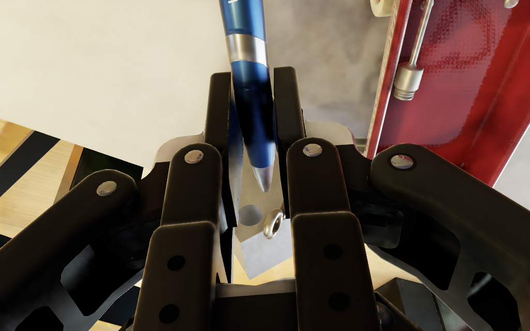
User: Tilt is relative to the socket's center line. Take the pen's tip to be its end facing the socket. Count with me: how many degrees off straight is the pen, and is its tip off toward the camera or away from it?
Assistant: 6 degrees, toward the camera.
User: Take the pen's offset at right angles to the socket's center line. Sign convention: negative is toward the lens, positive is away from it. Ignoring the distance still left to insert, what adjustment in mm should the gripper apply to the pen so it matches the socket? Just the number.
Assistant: 4.5
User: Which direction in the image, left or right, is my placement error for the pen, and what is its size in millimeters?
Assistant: Right, 7.6 mm
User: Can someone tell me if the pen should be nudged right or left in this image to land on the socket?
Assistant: It should be nudged left.
